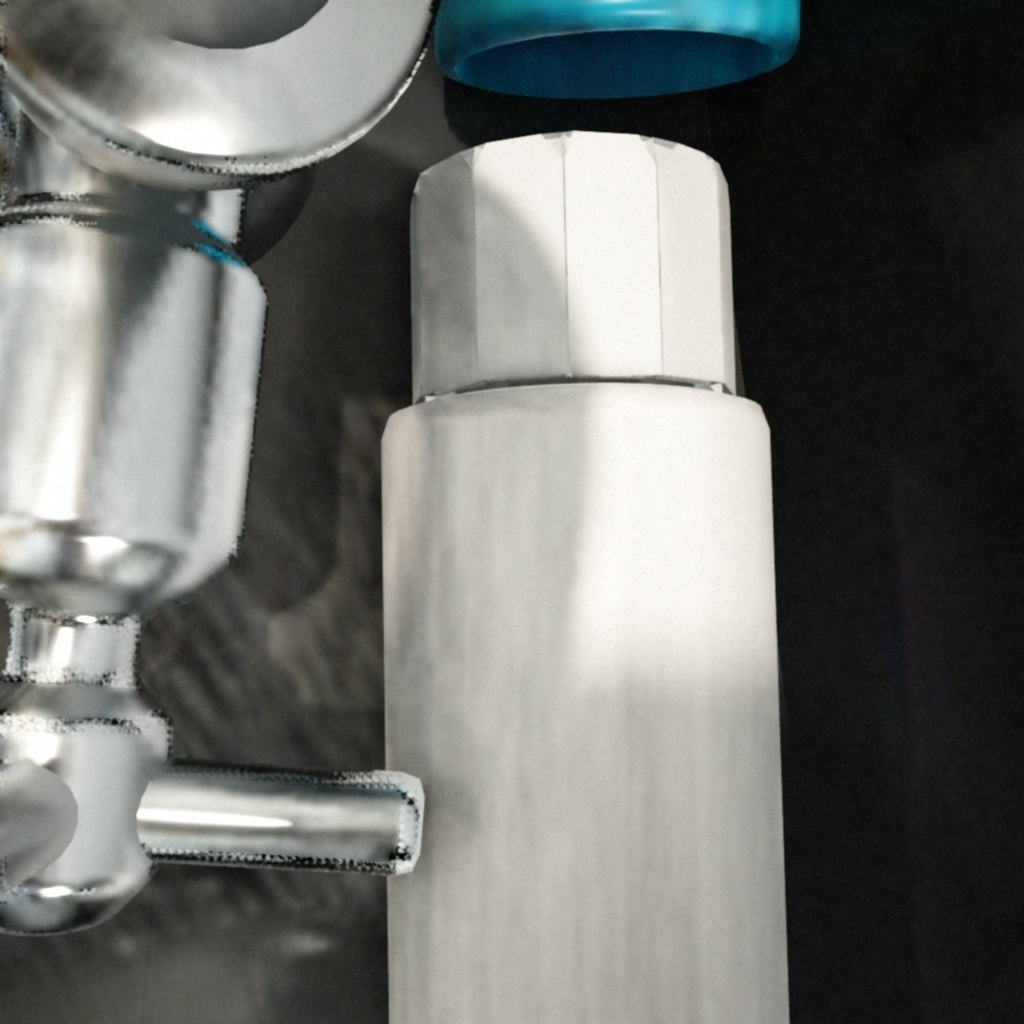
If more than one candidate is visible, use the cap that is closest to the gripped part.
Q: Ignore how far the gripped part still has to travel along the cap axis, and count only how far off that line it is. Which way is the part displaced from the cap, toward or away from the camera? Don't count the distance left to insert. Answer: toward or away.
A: toward
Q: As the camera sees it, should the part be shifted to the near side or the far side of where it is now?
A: the far side
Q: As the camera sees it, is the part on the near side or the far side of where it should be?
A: the near side
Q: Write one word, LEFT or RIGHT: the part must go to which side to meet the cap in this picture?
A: RIGHT
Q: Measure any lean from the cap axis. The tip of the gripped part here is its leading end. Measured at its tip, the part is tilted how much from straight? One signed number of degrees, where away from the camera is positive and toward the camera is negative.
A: +14.6°
